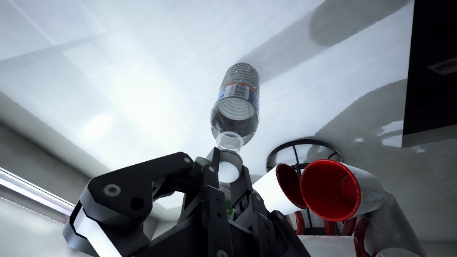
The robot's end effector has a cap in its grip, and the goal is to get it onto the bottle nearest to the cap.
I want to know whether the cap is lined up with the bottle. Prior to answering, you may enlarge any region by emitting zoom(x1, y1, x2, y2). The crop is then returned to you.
zoom(180, 110, 280, 210)
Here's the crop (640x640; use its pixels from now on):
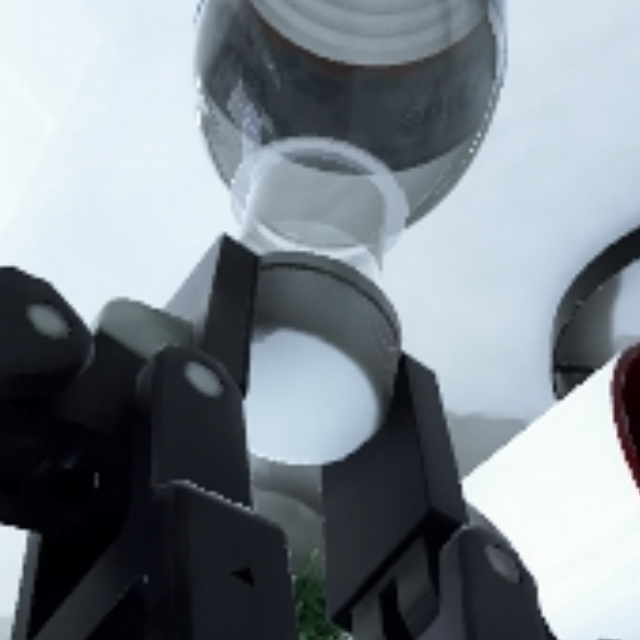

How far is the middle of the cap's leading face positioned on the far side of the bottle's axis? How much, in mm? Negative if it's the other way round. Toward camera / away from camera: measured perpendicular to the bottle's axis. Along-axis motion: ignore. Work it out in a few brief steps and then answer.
Leading end at (304, 327), bottle at (317, 210)
Gap along the axis ≈ 29.1 mm
Pushed straight on, it lands at (329, 196)
Its miss has a component of 16.2 px toward the camera
Scale that way ≈ 4.0 px/mm
Offset = 16.2 / 4.0 = 4.0 mm
So: -4.0

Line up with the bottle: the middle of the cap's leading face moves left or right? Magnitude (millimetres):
1.6 mm left

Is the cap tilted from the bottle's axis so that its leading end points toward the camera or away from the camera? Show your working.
Leading end at (304, 327)
10 mm back along its center line: (291, 373)
If it were straight, that would be at (294, 380)
The difference has a component of 5.2 px toward the camera
At about 4.06 px/mm, that's 5.2 / 4.06 = 1.3 mm
Its tail end leans asin(1.3 / 10) = 7° that way, so its leading end points away from the camera
So: away

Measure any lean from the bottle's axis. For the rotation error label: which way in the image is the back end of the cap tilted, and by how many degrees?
Left, 4°

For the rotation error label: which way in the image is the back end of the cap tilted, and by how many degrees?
Left, 4°
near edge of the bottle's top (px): (330, 144)
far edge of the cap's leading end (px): (290, 393)
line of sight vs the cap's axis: 44°
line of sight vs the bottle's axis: 46°
